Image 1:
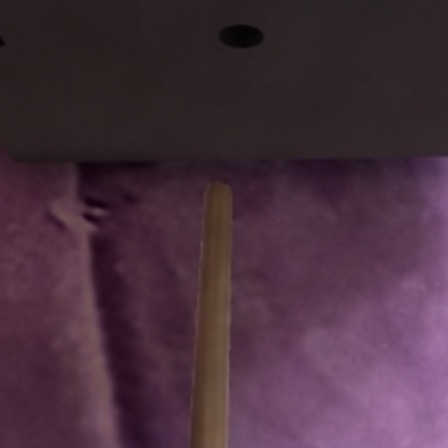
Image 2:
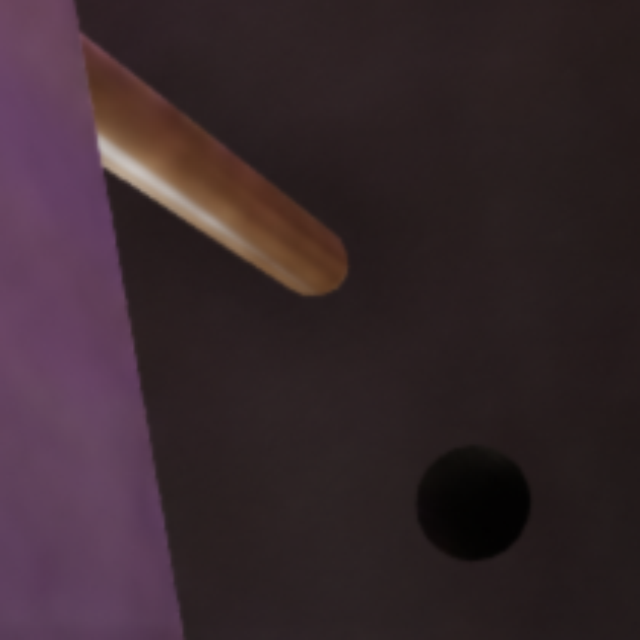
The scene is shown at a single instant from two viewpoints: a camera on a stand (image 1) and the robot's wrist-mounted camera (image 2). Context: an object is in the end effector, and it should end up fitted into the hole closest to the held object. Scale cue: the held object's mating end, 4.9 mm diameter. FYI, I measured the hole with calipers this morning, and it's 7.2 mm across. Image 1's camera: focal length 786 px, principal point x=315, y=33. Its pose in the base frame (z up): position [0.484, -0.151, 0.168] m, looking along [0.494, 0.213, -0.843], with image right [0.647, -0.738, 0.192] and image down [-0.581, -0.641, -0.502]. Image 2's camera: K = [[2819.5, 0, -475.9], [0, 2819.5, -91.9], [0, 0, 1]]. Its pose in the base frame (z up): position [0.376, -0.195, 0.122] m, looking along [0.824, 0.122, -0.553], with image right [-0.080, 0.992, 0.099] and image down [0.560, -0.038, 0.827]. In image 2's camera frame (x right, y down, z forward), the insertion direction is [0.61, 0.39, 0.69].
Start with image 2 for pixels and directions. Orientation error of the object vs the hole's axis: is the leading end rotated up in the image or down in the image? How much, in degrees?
0°

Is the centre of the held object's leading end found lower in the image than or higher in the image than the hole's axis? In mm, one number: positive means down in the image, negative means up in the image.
-8.5

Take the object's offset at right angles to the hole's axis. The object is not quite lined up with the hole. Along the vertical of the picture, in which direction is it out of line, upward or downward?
Upward
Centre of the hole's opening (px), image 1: x=241, y=36
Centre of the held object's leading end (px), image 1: x=218, y=183
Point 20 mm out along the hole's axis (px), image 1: x=237, y=156
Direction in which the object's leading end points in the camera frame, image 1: [-0.02, -0.86, 0.50]
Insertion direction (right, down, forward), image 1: [-0.02, -0.86, 0.51]
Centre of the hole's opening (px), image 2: x=472, y=502
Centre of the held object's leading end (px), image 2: x=325, y=270
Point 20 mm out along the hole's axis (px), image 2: x=339, y=418
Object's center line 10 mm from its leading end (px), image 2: x=250, y=216
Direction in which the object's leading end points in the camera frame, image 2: [0.61, 0.39, 0.69]
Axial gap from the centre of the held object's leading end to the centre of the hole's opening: 21.2 mm
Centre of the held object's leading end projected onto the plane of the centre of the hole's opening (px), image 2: x=464, y=370
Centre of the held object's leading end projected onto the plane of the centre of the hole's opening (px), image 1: x=223, y=60
